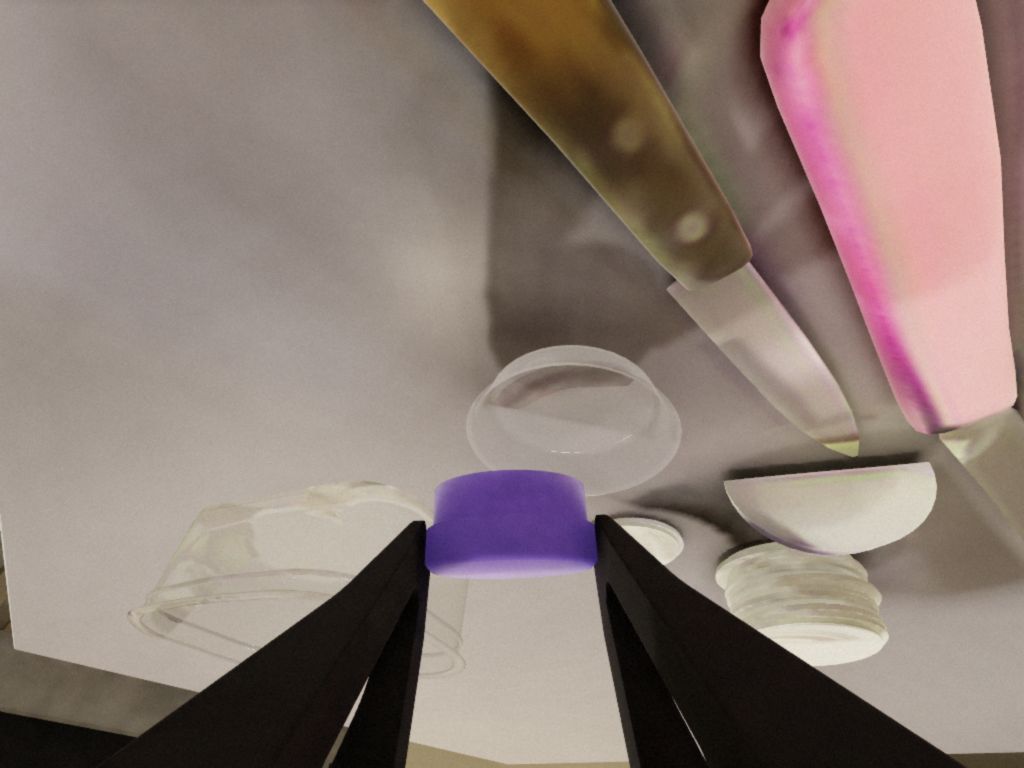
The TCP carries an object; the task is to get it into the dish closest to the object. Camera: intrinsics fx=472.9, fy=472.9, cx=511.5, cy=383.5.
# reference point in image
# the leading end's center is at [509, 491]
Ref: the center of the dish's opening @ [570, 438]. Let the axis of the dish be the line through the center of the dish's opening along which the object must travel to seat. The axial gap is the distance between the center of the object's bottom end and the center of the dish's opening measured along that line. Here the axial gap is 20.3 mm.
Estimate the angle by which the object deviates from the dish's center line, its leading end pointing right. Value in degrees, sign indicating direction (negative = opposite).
-7
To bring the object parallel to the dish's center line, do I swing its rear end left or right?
Left
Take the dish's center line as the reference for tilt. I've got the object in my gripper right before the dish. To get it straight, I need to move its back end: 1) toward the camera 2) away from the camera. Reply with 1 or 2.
1
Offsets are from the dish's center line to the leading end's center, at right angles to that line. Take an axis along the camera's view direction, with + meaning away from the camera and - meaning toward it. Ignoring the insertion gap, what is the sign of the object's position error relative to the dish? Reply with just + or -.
-
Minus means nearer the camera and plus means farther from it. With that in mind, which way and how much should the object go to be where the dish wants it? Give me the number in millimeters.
+2.2 mm
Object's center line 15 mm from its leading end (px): [511, 553]
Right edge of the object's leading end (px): [583, 488]
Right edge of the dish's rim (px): [672, 447]
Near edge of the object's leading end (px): [509, 469]
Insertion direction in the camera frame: [0.11, -0.71, 0.70]
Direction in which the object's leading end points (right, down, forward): [-0.03, -0.89, 0.46]
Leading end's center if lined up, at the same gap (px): [568, 501]
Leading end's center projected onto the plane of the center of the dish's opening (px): [517, 429]
